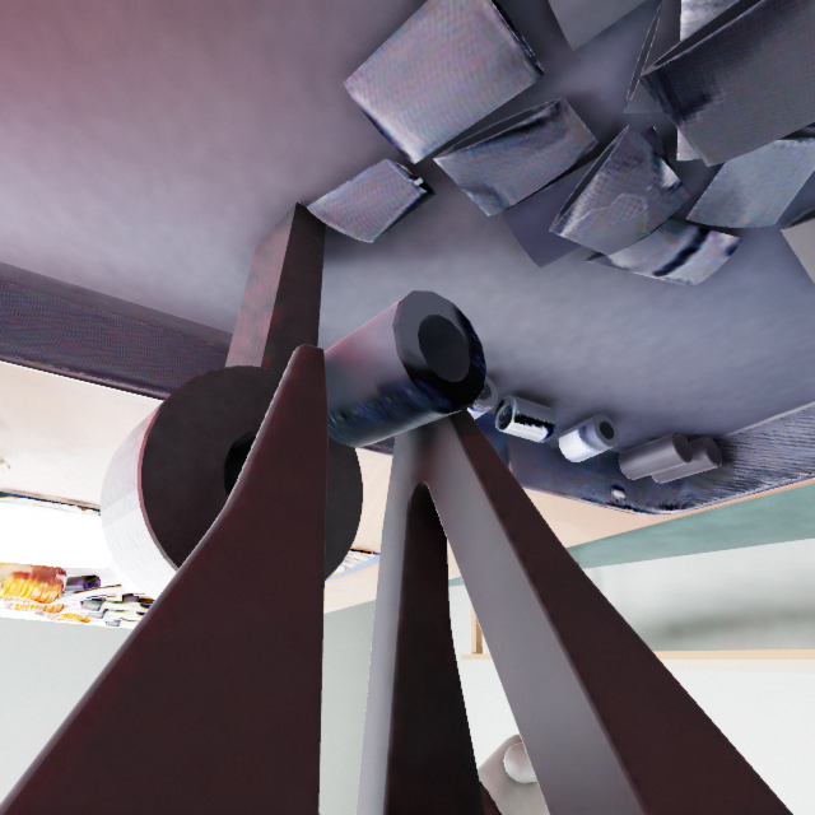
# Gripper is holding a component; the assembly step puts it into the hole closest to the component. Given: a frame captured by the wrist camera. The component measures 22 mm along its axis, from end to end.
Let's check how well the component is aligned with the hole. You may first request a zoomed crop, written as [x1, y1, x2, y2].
[90, 180, 580, 670]
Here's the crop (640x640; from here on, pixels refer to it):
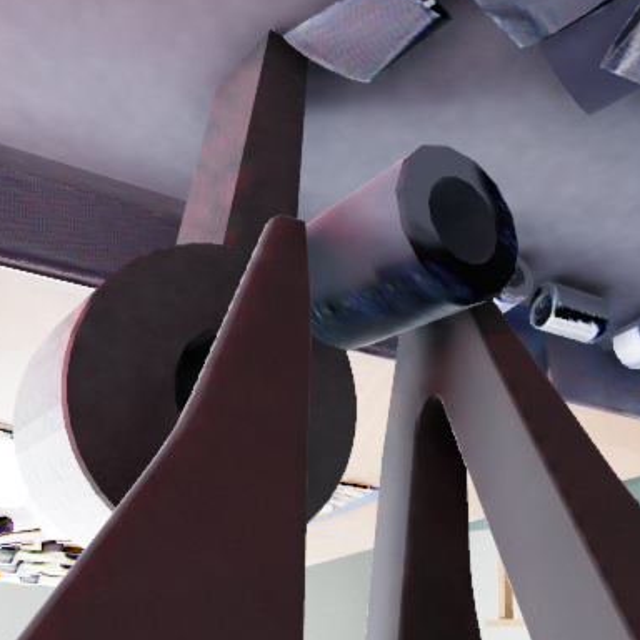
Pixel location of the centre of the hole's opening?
(234, 388)
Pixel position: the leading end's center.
(337, 285)
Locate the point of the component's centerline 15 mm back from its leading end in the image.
(417, 241)
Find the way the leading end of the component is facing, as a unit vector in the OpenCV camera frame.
[-0.64, 0.29, 0.72]
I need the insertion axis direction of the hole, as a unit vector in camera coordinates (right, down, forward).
[-0.68, 0.32, 0.66]
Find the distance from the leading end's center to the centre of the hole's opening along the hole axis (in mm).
31.1
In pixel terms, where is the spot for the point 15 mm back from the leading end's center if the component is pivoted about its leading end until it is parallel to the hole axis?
(423, 237)
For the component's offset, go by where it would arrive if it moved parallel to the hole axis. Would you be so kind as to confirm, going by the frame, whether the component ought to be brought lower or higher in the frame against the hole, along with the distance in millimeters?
Lower, 6.1 mm
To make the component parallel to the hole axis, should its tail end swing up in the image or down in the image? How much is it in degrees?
0°
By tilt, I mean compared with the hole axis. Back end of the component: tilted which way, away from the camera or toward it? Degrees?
Toward the camera, 4°
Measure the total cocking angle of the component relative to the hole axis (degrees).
5
